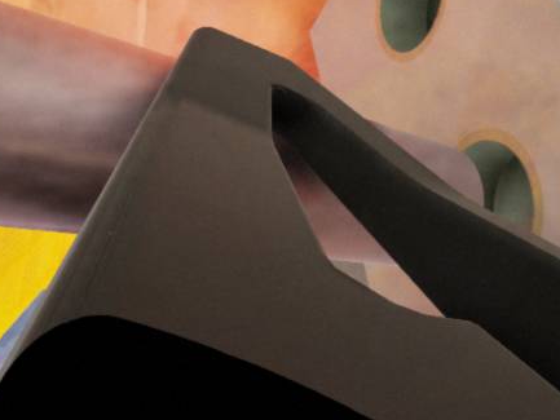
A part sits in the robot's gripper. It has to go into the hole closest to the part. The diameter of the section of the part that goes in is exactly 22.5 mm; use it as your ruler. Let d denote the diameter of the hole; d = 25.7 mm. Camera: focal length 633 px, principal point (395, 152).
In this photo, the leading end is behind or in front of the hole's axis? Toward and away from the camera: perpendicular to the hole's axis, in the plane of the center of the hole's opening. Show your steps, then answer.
Leading end at (432, 206), hole at (483, 209)
Gap along the axis ≈ 9.6 mm
Pushed straight in, it lands at (474, 206)
Its miss has a component of 9.5 px away from the viewer
Scale that way ≈ 3.46 px/mm
Offset = 9.5 / 3.46 = 2.7 mm
Final answer: behind
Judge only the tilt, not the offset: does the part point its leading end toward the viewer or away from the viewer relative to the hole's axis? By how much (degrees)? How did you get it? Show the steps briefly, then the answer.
If it were straight, the part would be seen about 54° from end-on
It's seen about 41° from end-on
Its rear end leans 54 - 41 = 13° toward the viewer, so its leading end points away from the viewer
Final answer: 13° away
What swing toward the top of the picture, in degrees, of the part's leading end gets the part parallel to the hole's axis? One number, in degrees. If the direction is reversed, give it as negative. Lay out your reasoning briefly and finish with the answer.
Leading end at (432, 206)
50 mm back along its center line: (174, 151)
If it were straight, that would be at (138, 201)
The difference has a component of 46.9 px toward the top of the picture
At about 7.6 px/mm, that's 46.9 / 7.6 = 6.2 mm
Its rear end leans asin(6.2 / 50) = 7° that way, so its leading end points toward the bottom of the picture
Final answer: +7
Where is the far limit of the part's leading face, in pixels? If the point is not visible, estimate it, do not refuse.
(388, 203)
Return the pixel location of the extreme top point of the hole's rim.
(484, 140)
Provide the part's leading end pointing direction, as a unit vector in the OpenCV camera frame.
[0.68, 0.19, 0.70]
